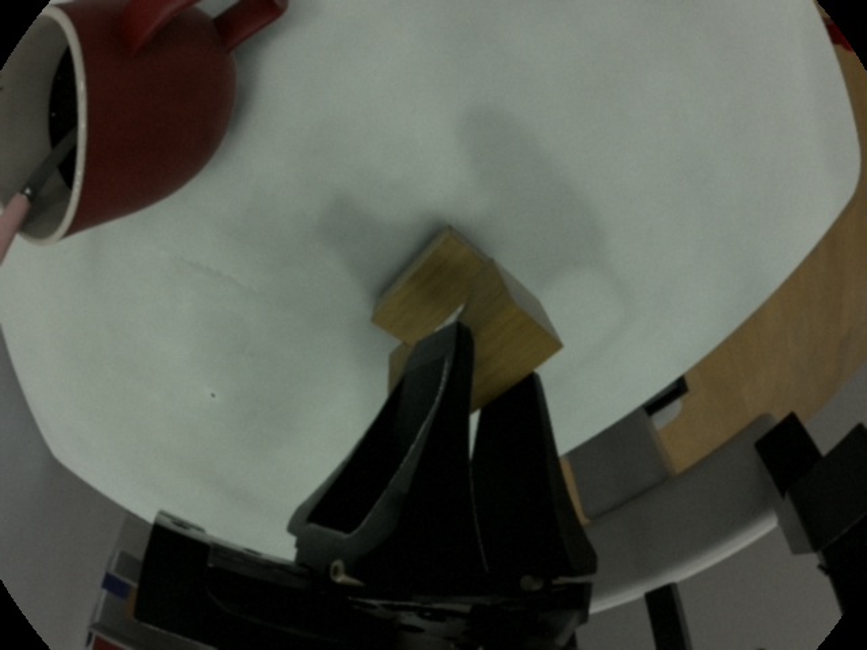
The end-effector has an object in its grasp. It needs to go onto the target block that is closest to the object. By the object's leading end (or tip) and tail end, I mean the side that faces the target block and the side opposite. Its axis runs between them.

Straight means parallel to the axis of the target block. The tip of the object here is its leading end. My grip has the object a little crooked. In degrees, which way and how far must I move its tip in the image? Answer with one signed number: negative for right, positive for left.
-4°
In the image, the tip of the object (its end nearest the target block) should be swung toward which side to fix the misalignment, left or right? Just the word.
right
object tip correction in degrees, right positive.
4
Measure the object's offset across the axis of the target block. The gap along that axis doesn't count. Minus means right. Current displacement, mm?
-12.6 mm
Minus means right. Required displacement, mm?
12.6 mm
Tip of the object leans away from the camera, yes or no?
No
